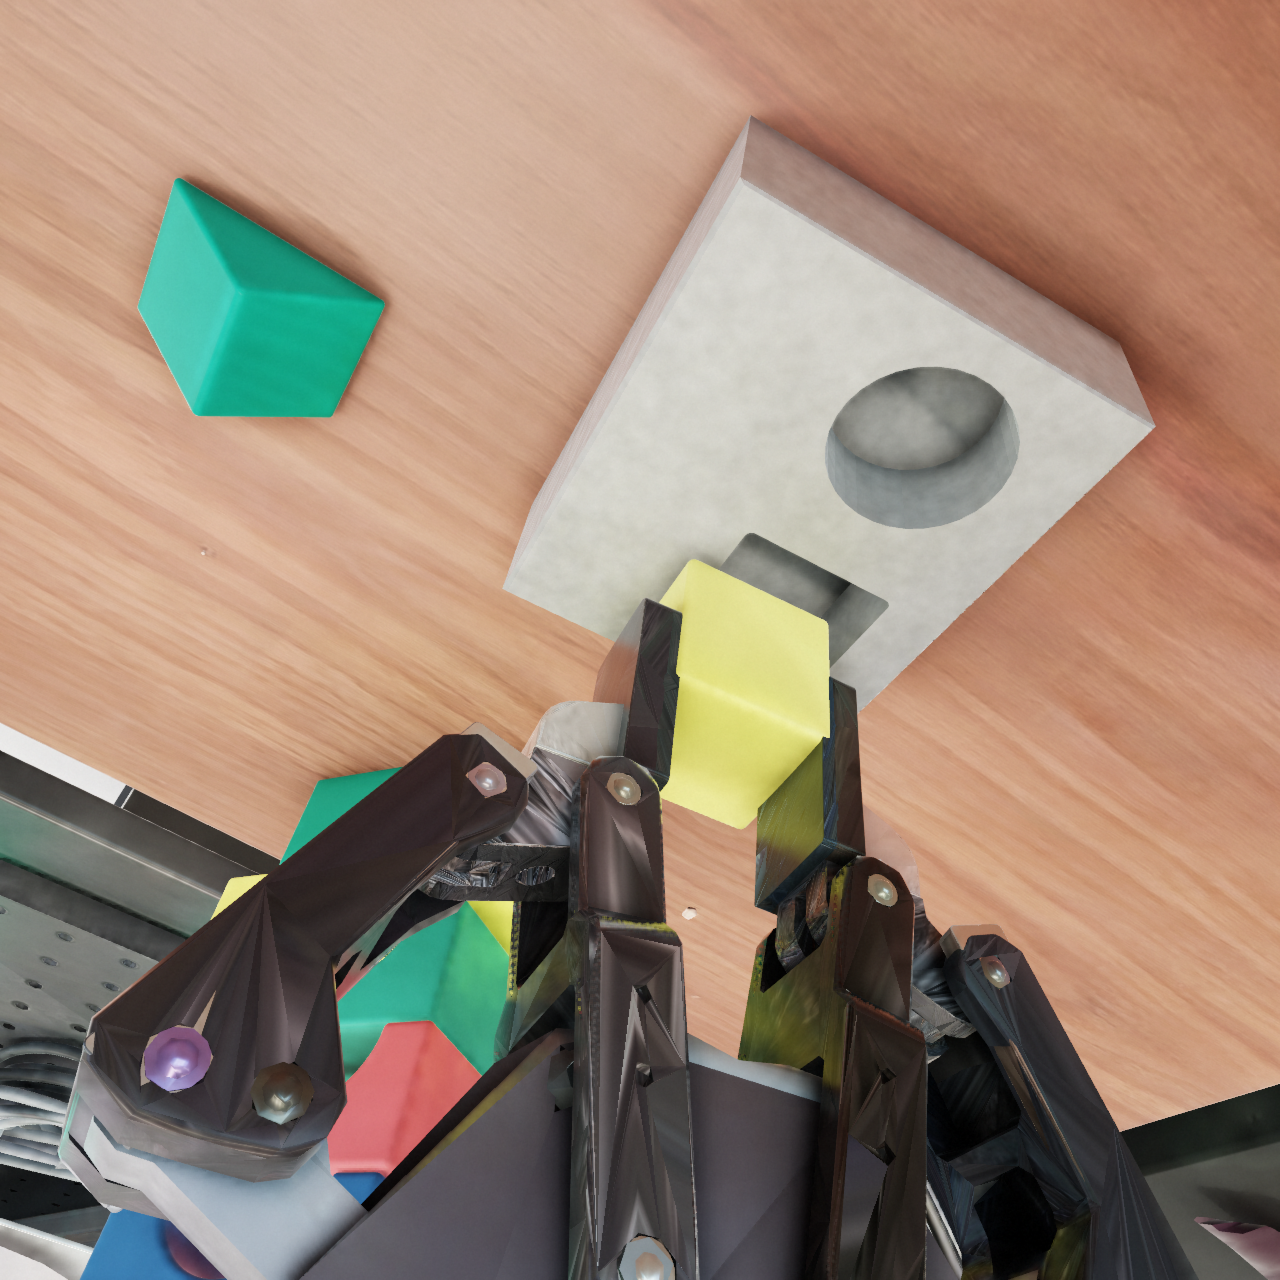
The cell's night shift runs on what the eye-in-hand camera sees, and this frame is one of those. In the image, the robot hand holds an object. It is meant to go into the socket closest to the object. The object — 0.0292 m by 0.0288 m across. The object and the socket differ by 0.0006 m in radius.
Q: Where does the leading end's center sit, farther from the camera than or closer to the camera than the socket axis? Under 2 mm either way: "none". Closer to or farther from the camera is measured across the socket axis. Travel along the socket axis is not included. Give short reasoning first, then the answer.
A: Leading end at (721, 638), socket at (774, 621)
Gap along the axis ≈ 1.9 mm
Pushed straight in, it lands at (722, 631)
Its miss has a component of 14.2 px farther from the camera
Scale that way ≈ 4.03 px/mm
Offset = 14.2 / 4.03 = 3.5 mm
Answer: Farther
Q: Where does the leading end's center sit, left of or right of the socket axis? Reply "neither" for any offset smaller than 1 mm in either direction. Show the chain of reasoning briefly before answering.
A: Leading end at (721, 638), socket at (774, 621)
Gap along the axis ≈ 1.9 mm
Pushed straight in, it lands at (722, 631)
Its miss has a component of 51.5 px left
Scale that way ≈ 5.41 px/mm
Offset = 51.5 / 5.41 = 9.5 mm
Answer: Left
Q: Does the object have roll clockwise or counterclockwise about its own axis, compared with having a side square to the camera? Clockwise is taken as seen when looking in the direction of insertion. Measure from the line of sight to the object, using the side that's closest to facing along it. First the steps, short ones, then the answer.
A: Across its leading end, its midline runs from (653, 607) to (787, 668)
Square to the camera, that would run from (644, 631) to (799, 645)
So it's rolled about 26° clockwise
Answer: Clockwise
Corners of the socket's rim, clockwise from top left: (748, 530), (891, 603), (798, 701), (665, 638)
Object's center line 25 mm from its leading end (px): (712, 738)
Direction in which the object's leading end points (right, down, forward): [0.12, -0.68, 0.73]
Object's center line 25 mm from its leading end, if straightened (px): (710, 737)
